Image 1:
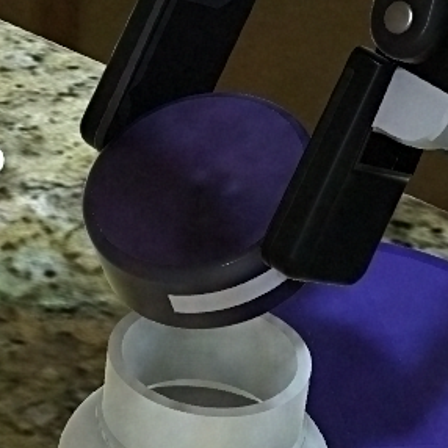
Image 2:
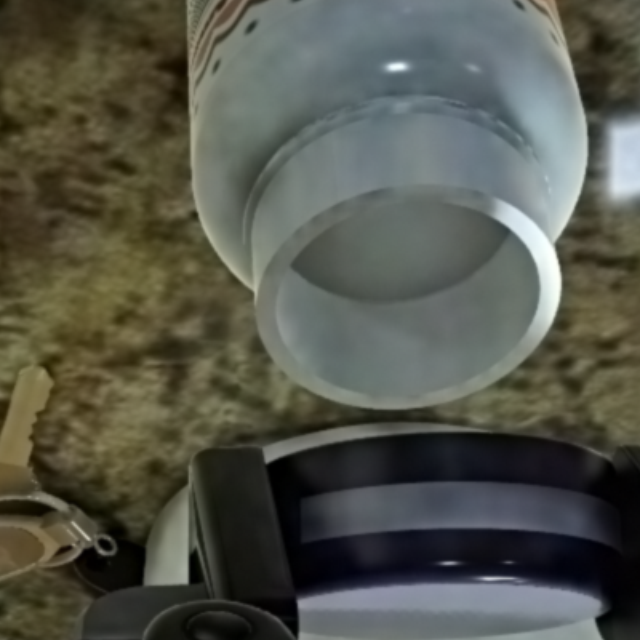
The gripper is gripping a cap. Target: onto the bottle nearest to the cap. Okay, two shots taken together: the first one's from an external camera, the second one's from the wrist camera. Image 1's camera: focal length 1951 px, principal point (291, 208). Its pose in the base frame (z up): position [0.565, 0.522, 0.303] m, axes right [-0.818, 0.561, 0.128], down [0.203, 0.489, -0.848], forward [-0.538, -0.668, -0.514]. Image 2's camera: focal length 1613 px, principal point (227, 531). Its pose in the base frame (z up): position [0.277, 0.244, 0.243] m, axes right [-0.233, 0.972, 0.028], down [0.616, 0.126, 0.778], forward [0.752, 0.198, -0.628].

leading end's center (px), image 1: (217, 234)
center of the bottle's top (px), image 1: (210, 353)
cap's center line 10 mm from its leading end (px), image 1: (204, 196)
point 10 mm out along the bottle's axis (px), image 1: (216, 306)
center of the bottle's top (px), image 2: (407, 305)
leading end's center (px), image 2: (428, 480)
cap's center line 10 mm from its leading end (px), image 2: (431, 570)
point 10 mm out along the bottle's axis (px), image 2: (416, 365)
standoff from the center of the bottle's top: 25.5 mm
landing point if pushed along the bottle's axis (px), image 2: (405, 317)
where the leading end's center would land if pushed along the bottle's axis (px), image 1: (201, 357)
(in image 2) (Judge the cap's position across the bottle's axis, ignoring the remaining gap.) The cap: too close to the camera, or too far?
Too far
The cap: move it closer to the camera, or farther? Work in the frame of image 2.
Closer
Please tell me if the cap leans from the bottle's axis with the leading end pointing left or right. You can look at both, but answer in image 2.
right
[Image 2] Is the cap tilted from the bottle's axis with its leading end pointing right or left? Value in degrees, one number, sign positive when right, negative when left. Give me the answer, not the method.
6
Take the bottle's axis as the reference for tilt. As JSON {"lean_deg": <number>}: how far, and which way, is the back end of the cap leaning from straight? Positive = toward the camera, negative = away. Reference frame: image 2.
{"lean_deg": -26}
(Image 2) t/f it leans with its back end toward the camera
false
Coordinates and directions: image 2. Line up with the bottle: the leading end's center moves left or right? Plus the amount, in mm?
right, 0.5 mm
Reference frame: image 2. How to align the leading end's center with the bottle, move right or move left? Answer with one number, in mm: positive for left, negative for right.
-0.5
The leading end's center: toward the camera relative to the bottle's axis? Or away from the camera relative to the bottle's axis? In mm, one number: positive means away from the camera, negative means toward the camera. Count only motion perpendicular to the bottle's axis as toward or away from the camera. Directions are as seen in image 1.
-1.5
